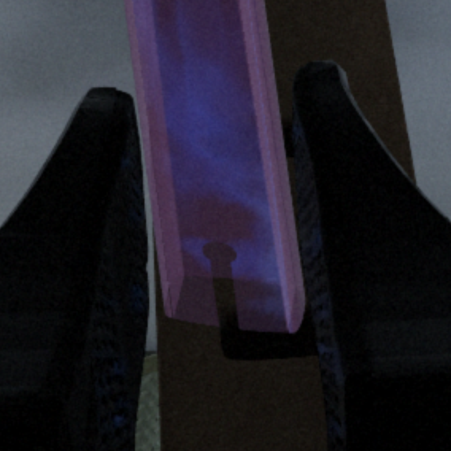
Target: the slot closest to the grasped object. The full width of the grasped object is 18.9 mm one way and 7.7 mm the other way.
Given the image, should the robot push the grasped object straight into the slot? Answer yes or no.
No. Swing the grasped object's rear end 6.1° closer to the camera, pivoting on its leading end. Turn it 14.1° counterclockwise, as seen from its rear end. Move the grasped object 7.6 mm right and 3.4 mm farther from the camera. Then push it straight in.

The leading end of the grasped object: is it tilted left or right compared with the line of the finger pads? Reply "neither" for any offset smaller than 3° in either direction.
neither

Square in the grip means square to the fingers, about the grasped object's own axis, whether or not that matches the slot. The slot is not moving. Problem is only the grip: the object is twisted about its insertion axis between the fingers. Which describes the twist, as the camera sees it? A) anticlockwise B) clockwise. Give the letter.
B

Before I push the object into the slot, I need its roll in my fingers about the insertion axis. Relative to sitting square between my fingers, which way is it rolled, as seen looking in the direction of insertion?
Clockwise

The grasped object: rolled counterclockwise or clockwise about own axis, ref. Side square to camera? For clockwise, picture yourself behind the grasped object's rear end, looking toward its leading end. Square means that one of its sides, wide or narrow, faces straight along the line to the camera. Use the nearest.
clockwise

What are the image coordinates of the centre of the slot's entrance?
(291, 326)

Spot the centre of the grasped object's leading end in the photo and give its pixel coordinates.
(234, 303)

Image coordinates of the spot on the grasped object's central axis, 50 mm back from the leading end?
(201, 51)

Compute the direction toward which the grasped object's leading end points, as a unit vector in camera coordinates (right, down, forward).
[0.08, 0.69, 0.72]

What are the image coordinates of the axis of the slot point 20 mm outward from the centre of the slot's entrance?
(286, 260)

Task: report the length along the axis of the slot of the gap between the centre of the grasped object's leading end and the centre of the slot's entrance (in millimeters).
15.9 mm

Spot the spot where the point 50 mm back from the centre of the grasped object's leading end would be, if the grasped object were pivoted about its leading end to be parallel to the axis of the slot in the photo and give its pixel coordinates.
(202, 89)

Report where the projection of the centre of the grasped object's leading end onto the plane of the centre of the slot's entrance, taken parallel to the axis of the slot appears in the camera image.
(242, 354)

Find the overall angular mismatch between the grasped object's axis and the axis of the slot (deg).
6.1°
